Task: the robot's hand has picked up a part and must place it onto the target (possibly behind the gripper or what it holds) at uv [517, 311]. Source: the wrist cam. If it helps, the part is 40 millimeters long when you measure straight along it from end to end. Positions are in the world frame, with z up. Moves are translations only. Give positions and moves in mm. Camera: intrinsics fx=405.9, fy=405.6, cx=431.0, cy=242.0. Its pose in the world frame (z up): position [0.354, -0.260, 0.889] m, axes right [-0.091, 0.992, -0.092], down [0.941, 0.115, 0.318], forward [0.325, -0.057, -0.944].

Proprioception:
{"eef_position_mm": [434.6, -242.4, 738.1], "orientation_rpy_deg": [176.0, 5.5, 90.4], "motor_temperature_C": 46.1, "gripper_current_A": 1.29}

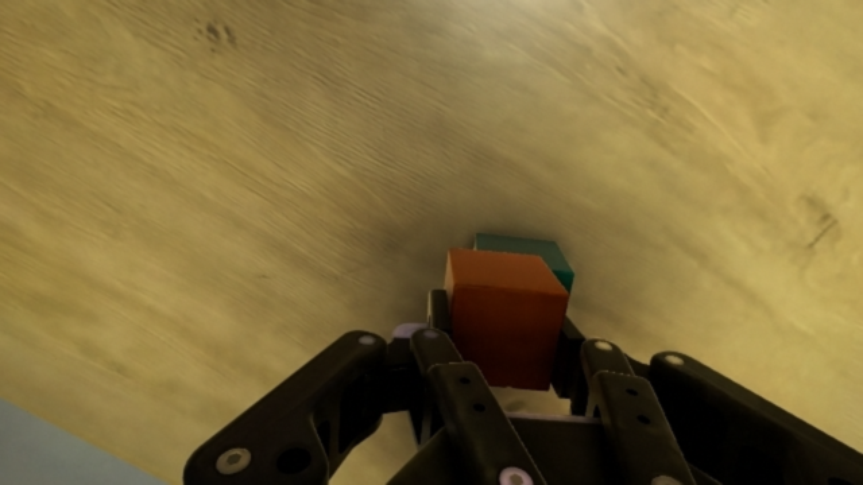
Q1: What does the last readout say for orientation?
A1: [176.0, 5.5, 90.4]

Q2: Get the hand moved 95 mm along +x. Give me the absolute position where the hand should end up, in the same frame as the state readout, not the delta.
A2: [529.6, -242.4, 738.1]

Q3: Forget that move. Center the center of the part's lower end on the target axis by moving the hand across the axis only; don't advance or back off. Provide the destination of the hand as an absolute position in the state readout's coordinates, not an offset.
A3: [458.1, -222.3, 738.1]
